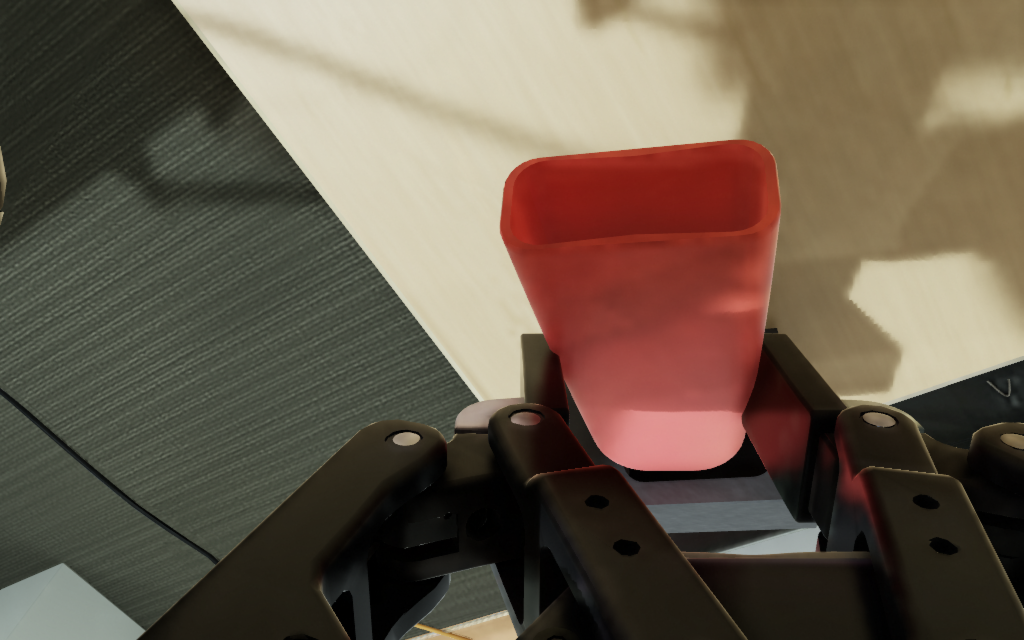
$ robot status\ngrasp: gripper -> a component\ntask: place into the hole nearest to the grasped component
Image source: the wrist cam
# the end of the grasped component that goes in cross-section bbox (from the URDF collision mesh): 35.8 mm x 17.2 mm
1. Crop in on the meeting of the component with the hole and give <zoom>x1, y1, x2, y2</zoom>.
<zoom>360, 10, 900, 550</zoom>
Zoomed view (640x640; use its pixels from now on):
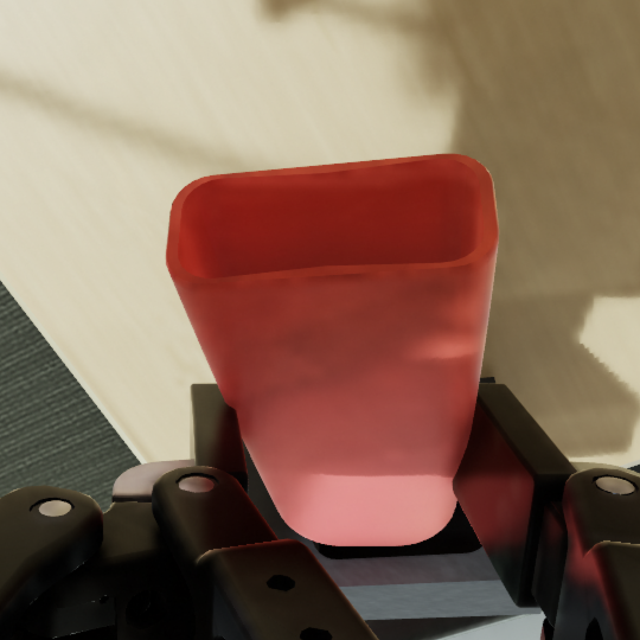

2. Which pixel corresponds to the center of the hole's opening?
(397, 514)

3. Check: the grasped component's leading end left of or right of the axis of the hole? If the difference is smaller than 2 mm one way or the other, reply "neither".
Left

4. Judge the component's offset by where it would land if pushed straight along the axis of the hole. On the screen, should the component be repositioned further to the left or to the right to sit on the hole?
It should be repositioned further to the right.

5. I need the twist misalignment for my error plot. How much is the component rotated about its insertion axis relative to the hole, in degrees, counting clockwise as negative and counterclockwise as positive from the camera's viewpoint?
-2°

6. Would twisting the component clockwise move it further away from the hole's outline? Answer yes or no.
Yes

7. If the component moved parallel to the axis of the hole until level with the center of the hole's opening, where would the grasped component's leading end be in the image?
(369, 518)

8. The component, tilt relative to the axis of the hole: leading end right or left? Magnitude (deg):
Left, 1 deg

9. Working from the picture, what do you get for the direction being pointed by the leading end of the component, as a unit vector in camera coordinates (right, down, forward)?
[0.22, 0.50, 0.84]

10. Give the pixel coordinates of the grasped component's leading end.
(368, 516)

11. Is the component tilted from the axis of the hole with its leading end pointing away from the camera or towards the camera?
Away

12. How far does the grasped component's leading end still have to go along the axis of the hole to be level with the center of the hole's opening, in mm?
1.2 mm
